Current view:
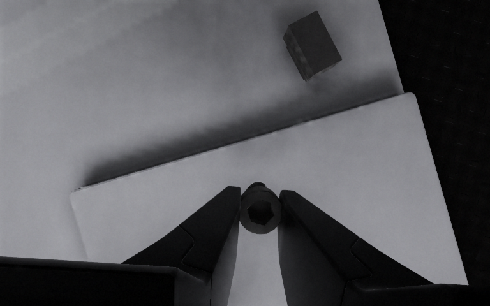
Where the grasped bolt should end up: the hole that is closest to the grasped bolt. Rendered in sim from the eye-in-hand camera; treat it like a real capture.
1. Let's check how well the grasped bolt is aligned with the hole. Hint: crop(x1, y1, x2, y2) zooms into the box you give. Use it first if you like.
crop(190, 150, 290, 250)
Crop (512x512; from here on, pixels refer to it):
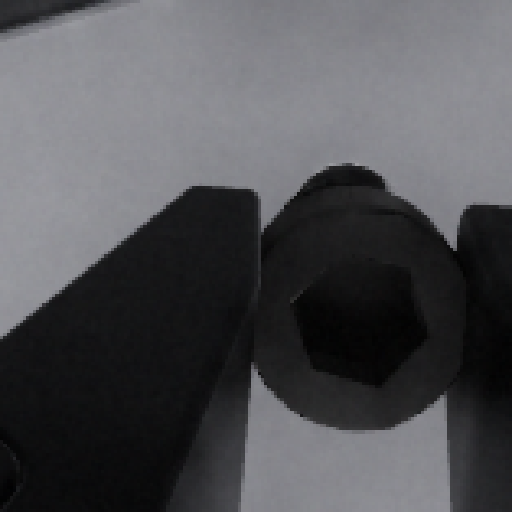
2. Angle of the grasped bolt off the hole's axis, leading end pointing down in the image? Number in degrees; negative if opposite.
-1
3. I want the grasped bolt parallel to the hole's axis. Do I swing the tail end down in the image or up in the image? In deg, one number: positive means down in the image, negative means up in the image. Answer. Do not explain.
-1
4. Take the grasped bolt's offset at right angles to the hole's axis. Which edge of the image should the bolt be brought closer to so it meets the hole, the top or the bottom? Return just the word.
bottom
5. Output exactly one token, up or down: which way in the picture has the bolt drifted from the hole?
up
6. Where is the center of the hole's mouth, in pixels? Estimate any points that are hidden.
(346, 219)
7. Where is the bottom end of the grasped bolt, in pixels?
(331, 237)
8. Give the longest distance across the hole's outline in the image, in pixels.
111 px
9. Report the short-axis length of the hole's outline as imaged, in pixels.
108 px
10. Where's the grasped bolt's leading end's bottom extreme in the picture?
(331, 296)
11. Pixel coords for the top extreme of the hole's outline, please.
(346, 164)
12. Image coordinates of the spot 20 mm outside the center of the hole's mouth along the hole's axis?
(365, 255)
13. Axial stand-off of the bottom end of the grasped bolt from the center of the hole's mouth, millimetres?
Unclear when looking along the axis: roughly 16 to 32 mm. A side view would help.
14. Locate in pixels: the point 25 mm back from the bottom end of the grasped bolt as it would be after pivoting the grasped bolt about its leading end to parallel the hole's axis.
(357, 297)
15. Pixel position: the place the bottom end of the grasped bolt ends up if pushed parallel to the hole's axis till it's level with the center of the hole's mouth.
(318, 205)
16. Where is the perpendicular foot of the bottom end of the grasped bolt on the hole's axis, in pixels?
(364, 254)
